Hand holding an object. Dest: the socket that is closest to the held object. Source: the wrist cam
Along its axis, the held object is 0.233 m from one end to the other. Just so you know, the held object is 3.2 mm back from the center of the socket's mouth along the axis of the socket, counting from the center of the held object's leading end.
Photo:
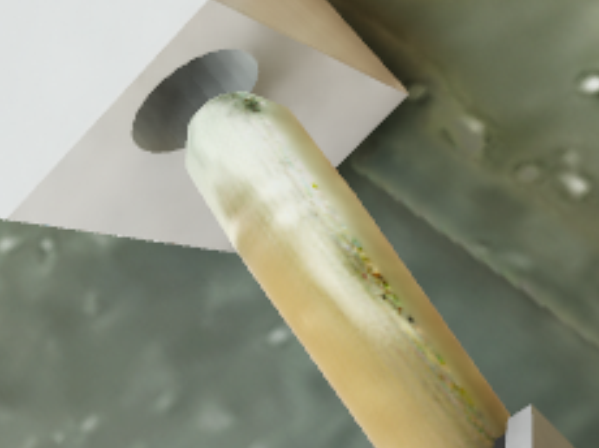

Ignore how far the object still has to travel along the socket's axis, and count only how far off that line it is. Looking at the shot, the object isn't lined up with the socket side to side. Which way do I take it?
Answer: Left
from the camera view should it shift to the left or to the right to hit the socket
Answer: to the left
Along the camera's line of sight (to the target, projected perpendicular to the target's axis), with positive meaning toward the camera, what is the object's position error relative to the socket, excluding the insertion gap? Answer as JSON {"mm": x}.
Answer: {"mm": -2.1}
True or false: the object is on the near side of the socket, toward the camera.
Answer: False
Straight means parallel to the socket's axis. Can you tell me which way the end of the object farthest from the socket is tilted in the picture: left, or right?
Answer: Left
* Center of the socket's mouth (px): (196, 102)
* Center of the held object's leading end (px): (220, 113)
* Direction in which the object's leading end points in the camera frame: [-0.54, -0.75, 0.38]
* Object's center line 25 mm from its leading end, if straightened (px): (314, 229)
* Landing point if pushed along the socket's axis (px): (209, 99)
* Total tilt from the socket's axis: 4°
